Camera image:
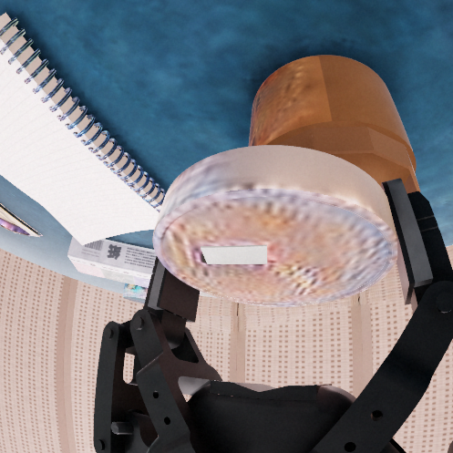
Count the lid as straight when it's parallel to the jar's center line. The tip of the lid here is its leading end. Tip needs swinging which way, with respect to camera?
Toward the camera.
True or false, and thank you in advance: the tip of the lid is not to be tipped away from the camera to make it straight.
True
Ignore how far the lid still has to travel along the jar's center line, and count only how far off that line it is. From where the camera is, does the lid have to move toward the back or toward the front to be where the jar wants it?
back
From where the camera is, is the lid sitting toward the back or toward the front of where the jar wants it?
front
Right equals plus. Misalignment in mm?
-24.1 mm
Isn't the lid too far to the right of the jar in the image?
No
